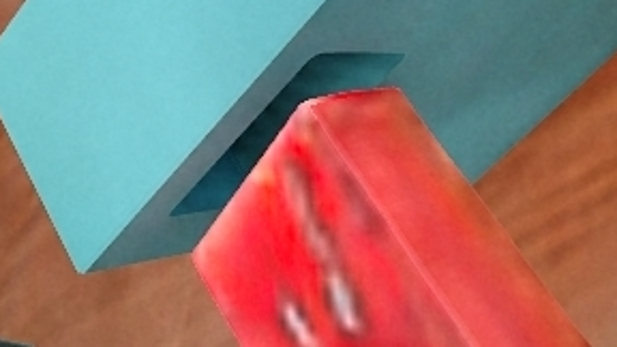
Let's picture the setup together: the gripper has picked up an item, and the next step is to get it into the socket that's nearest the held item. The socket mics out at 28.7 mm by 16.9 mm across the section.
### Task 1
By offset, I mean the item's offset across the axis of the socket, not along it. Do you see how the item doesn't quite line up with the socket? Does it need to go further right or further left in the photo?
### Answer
It needs to go further right.

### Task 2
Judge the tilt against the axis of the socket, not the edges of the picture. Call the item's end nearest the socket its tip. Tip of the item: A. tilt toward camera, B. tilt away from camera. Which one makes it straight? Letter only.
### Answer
A

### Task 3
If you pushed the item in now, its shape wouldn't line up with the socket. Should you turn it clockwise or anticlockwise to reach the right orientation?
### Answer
Turn it clockwise.

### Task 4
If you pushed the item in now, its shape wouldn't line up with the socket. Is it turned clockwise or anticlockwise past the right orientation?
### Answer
It's turned anticlockwise past it.

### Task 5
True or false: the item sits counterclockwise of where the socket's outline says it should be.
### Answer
True.
